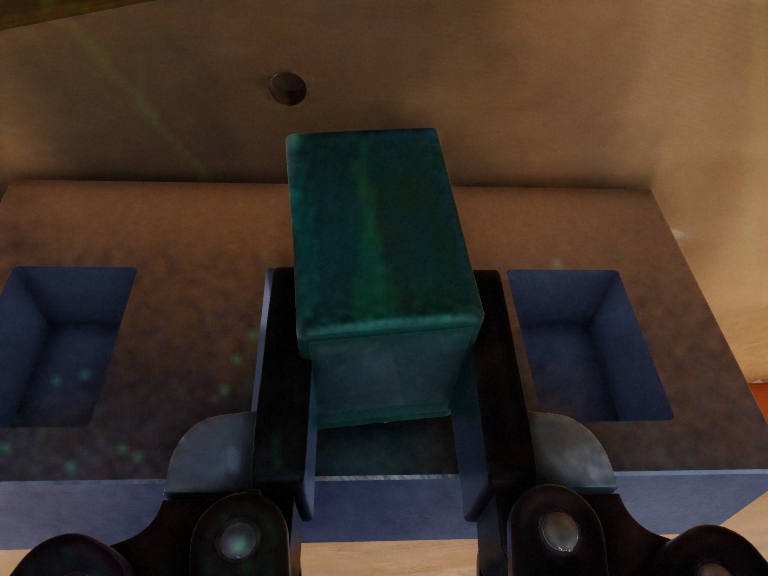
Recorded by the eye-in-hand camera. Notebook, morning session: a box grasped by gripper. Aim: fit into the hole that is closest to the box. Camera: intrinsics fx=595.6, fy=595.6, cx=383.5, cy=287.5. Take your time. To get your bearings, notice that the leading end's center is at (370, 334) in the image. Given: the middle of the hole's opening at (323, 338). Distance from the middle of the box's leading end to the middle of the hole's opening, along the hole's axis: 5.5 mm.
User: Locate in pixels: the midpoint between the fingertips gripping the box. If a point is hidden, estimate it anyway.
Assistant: (383, 294)

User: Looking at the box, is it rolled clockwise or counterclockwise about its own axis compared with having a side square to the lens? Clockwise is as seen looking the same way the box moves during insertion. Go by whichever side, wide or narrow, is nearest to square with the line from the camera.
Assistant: Counterclockwise

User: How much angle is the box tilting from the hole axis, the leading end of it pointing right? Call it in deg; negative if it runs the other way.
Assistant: 1

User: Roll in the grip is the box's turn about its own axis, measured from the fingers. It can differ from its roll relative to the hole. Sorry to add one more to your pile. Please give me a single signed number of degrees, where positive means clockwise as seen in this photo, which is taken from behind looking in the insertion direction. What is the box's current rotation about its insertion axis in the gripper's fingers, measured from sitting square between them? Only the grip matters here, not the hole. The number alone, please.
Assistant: -5

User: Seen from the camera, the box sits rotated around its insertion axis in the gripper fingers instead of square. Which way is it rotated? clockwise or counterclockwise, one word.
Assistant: counterclockwise

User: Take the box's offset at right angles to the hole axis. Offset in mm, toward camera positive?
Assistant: 3 mm

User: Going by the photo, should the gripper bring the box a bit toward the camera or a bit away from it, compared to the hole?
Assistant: A bit away from the camera, 3 mm.

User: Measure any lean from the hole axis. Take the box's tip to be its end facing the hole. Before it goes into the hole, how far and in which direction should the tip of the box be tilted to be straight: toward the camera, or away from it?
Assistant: 5° toward the camera

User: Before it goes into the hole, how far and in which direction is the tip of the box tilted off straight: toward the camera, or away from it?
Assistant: 5° away from the camera

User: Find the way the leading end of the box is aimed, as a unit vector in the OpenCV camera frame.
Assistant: [-0.04, 0.57, 0.82]

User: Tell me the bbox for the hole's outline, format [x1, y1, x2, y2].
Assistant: [248, 267, 392, 425]

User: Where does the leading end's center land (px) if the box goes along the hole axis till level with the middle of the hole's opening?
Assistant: (369, 349)

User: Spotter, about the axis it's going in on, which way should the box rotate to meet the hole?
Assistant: Clockwise

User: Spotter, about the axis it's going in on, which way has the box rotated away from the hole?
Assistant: Counterclockwise

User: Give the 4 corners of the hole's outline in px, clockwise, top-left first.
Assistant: (266, 267), (384, 268), (392, 423), (248, 425)
